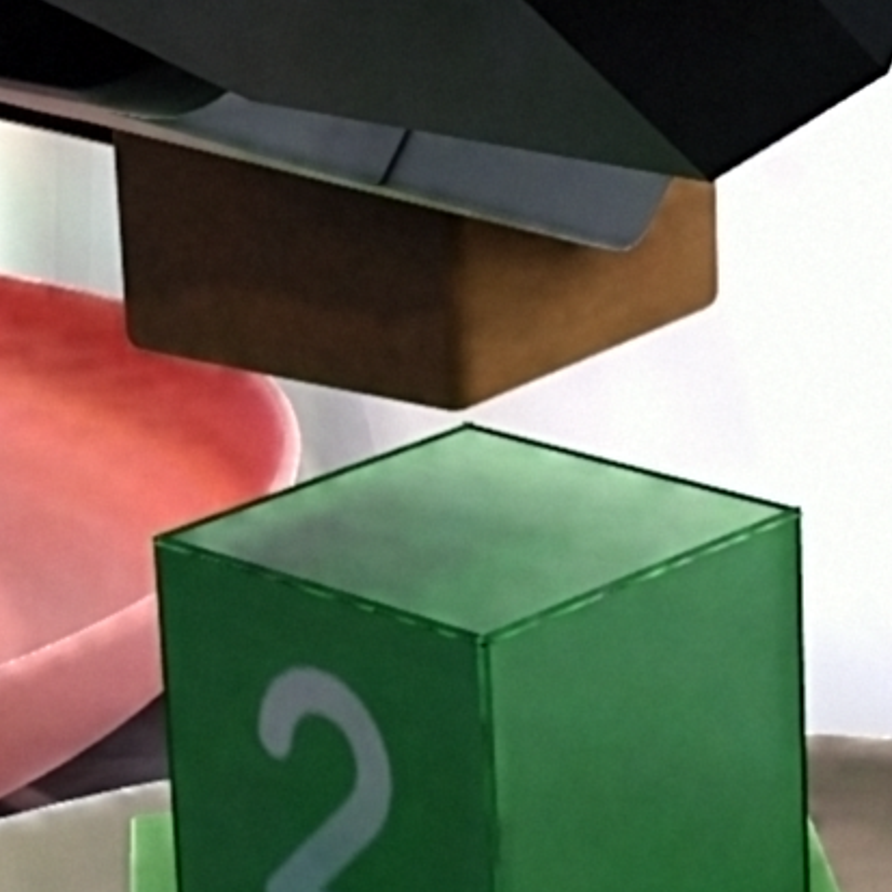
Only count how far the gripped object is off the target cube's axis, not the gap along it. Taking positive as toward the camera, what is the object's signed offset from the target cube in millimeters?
-9 mm
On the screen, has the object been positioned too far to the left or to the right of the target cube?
It has been positioned too far to the left.
